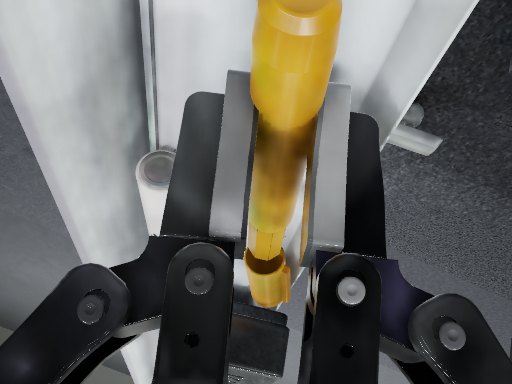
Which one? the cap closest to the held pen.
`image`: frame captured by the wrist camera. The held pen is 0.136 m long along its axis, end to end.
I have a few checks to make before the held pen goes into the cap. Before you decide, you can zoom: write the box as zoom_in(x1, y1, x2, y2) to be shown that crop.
zoom_in(180, 170, 330, 320)
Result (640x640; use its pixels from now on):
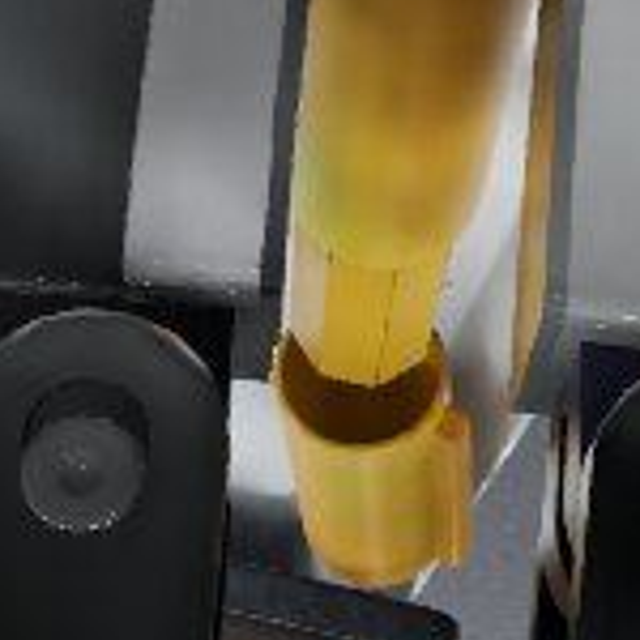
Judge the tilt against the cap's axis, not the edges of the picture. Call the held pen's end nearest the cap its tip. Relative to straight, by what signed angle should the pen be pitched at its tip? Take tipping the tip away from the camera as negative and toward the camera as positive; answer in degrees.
+8°
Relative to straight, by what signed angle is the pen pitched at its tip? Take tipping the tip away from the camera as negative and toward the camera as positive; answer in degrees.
-8°
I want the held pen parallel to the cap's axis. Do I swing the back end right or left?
Left
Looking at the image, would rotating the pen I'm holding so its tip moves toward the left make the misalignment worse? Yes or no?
Yes
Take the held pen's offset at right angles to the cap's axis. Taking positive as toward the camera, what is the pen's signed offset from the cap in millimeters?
-4.2 mm
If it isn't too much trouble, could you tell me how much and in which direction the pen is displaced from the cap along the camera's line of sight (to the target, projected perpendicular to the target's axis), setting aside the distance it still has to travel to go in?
4.2 mm away from the camera
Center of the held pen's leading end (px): (363, 315)
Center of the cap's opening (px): (360, 369)
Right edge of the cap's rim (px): (441, 363)
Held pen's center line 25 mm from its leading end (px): (376, 223)
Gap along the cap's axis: 0.27 cm
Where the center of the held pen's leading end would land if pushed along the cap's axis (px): (364, 327)
